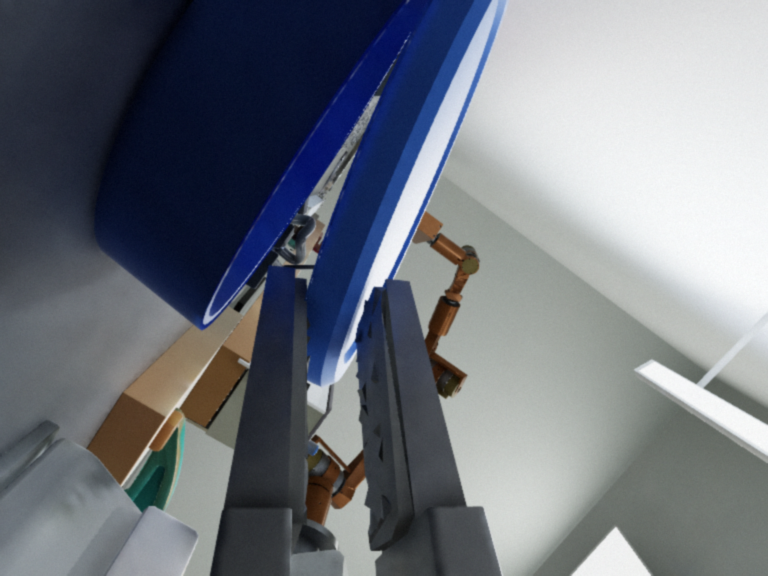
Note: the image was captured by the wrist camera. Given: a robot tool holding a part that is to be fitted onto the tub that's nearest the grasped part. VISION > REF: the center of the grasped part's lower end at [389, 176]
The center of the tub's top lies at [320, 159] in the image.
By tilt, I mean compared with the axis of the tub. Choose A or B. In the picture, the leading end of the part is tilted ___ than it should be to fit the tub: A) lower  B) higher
A
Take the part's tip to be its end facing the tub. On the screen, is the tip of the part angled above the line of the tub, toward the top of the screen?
No
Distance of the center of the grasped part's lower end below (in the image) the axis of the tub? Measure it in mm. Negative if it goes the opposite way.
-6.2
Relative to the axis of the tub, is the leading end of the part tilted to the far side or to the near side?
Far side
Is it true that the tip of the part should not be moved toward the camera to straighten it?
No
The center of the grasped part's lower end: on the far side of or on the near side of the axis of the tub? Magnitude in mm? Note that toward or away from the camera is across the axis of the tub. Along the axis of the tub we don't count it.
Unclear from this view: probably between 12.0 mm to the near side and 2.0 mm to the far side. I'd look again from closer, or from another side.
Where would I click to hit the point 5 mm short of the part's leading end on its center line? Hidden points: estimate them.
[409, 185]
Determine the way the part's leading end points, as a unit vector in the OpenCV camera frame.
[-0.91, -0.41, 0.04]
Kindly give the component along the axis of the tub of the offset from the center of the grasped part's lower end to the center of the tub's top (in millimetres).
15.3
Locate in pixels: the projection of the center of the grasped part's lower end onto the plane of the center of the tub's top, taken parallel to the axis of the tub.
[335, 136]
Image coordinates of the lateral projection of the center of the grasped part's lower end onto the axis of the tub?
[374, 198]
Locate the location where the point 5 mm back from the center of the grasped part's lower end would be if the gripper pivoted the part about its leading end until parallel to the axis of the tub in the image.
[407, 189]
